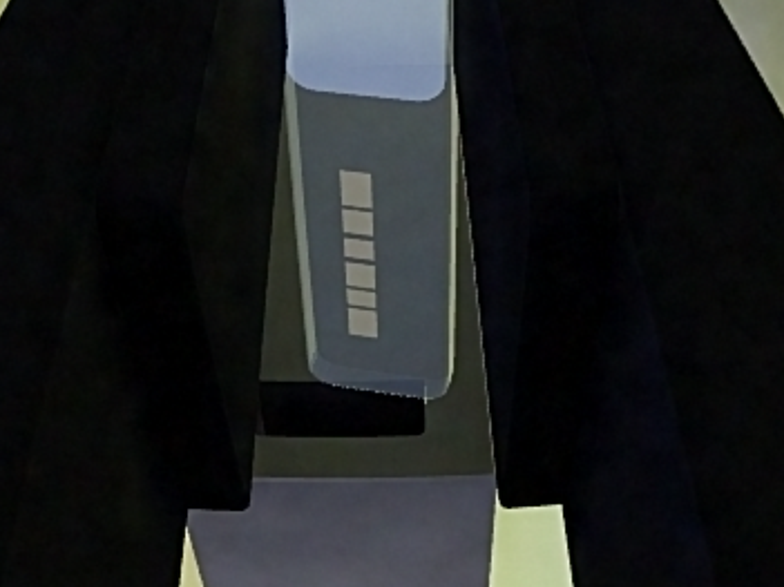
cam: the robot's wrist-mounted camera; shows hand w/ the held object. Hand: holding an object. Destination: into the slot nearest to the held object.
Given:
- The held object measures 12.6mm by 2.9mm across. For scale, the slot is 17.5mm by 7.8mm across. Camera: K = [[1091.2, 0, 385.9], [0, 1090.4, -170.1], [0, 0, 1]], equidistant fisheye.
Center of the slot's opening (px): (339,408)
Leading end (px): (381,383)
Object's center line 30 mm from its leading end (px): (370,112)
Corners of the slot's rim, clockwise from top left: (256,380), (424,379), (426,435), (249,435)
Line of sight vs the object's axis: 43°
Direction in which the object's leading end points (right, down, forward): [0.02, 0.95, 0.32]
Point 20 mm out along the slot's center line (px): (327,268)
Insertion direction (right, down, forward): [0.03, 0.94, 0.33]
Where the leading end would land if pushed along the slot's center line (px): (384,461)
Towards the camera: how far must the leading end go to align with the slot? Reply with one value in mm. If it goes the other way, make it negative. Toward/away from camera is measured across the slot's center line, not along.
-7
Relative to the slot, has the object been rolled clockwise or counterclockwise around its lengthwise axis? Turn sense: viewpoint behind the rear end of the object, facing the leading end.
Clockwise
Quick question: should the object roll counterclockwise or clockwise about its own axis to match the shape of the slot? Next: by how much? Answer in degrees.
Counterclockwise, 13°
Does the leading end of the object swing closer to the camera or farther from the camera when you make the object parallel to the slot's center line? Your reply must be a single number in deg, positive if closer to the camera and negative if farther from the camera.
-1
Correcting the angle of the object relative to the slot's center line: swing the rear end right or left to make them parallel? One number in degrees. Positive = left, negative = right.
0
